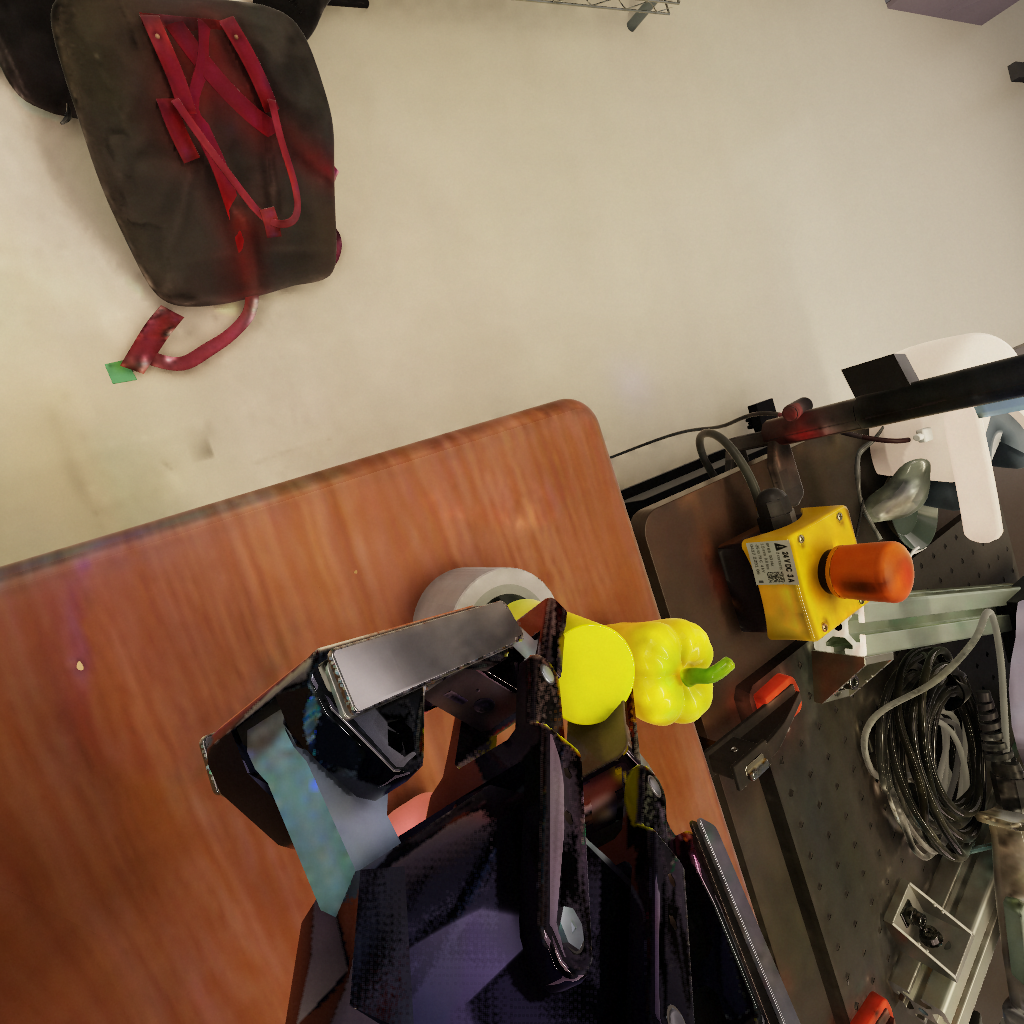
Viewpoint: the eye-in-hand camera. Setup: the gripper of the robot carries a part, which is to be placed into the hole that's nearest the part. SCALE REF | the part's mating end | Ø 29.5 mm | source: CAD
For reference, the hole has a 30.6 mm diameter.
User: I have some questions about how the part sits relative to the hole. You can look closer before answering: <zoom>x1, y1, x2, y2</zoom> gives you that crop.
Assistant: <zoom>430, 530, 700, 800</zoom>
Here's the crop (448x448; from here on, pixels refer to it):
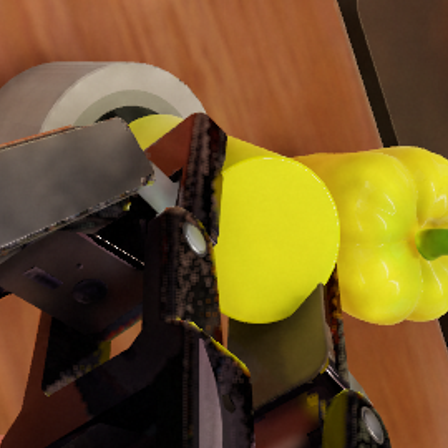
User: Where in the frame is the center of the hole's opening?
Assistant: (131, 170)
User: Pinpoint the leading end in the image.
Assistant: (158, 177)
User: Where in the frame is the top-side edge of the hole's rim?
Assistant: (143, 106)
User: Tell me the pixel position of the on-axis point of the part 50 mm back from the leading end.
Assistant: (247, 227)
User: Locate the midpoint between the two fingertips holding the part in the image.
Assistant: (230, 207)
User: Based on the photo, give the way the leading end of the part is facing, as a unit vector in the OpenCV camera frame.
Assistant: [-0.30, 0.02, 0.95]
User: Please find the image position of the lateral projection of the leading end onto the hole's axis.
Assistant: (147, 173)
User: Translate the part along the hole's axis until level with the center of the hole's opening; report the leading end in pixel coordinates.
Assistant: (142, 173)
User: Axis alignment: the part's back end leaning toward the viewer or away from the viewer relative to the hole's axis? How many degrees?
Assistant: Toward, 11°
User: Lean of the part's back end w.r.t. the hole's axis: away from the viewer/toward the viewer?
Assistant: Toward
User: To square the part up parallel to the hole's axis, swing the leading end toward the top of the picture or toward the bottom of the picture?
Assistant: Down
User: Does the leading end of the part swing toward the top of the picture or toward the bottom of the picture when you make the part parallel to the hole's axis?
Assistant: Down
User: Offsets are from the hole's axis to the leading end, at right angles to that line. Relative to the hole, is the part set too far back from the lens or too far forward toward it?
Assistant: Too far back from the lens, 3.2 mm.
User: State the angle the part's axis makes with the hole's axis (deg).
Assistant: 13°
